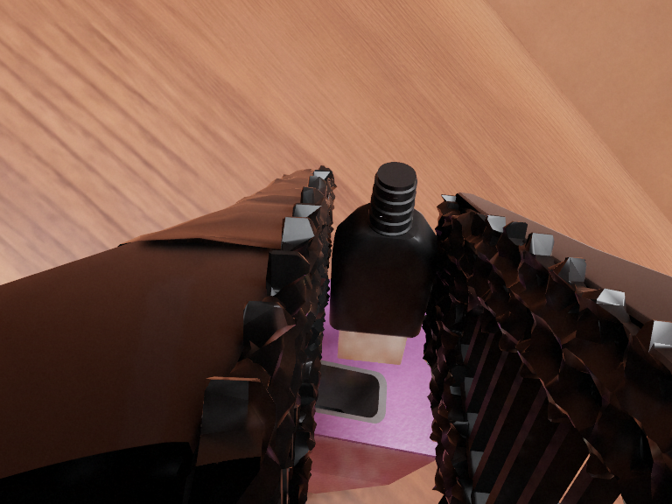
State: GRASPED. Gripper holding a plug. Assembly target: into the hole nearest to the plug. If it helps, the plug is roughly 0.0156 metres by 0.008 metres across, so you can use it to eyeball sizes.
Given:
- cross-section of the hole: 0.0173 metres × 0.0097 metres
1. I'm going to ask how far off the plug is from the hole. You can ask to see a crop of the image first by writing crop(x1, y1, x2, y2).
crop(210, 104, 610, 504)
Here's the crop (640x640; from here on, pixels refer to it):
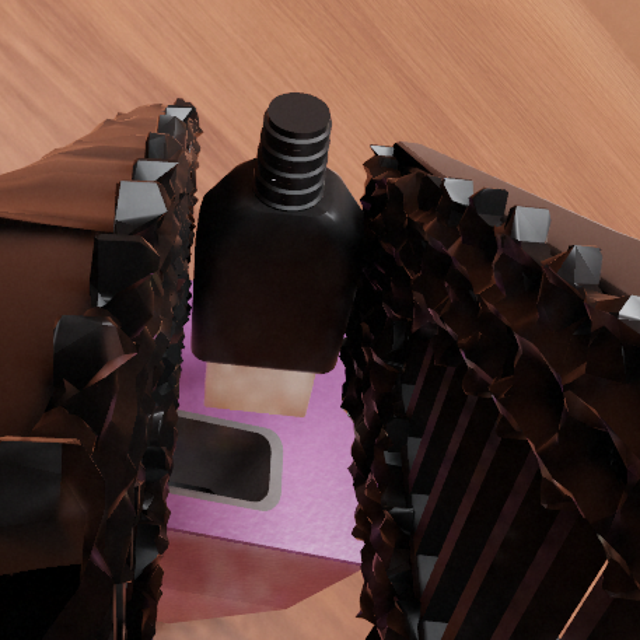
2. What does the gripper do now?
Swing the plug's tail end 13 degrees right and 8 degrees down in the image, pivoting on its leading end. Shift the plug 1.5 mm down in the image. Then guide it straight in.
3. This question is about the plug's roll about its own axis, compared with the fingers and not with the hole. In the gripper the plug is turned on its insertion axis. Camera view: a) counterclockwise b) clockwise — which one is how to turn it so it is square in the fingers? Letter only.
a
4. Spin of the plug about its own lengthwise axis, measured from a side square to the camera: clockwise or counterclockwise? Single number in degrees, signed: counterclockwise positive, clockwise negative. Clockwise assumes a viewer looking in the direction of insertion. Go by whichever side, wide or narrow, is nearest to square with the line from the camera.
4
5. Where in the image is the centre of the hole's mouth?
(209, 457)
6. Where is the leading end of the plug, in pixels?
(255, 395)
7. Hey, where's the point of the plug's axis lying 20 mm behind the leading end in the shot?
(271, 291)
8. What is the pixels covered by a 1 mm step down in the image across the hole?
7.3
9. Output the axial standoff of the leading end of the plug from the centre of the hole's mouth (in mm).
18.2
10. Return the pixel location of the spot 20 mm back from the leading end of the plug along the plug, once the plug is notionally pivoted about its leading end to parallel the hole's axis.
(319, 318)
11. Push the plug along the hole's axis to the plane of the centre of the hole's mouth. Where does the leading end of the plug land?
(212, 447)
